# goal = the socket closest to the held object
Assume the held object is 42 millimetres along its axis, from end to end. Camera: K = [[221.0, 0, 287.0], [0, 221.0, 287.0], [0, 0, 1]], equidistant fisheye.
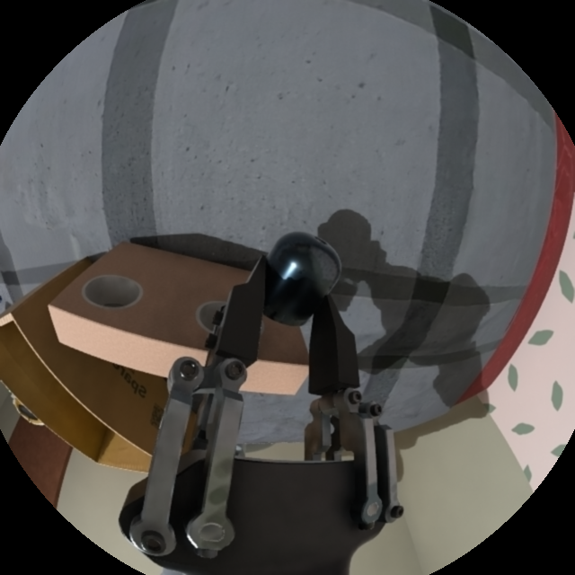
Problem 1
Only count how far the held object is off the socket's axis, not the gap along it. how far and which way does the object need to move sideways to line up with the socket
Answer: 23.5 mm left
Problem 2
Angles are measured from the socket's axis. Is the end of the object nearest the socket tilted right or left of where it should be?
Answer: left
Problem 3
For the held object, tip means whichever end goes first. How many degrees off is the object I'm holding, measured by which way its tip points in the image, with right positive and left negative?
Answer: -10°
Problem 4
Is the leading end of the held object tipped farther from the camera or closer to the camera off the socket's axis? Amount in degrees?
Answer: 2° farther
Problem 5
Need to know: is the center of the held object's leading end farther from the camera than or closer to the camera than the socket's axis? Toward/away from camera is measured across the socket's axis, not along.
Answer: closer
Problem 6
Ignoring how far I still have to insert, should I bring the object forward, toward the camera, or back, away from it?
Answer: I should bring it back.
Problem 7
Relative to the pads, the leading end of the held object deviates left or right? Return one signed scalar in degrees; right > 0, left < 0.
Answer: 1
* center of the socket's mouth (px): x=230, y=319
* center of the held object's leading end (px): x=278, y=304
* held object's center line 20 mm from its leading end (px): x=297, y=275
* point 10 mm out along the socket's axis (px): x=234, y=305
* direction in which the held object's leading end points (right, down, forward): [-0.50, 0.76, 0.43]
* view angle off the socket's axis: 52°
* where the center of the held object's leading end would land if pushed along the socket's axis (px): x=267, y=333
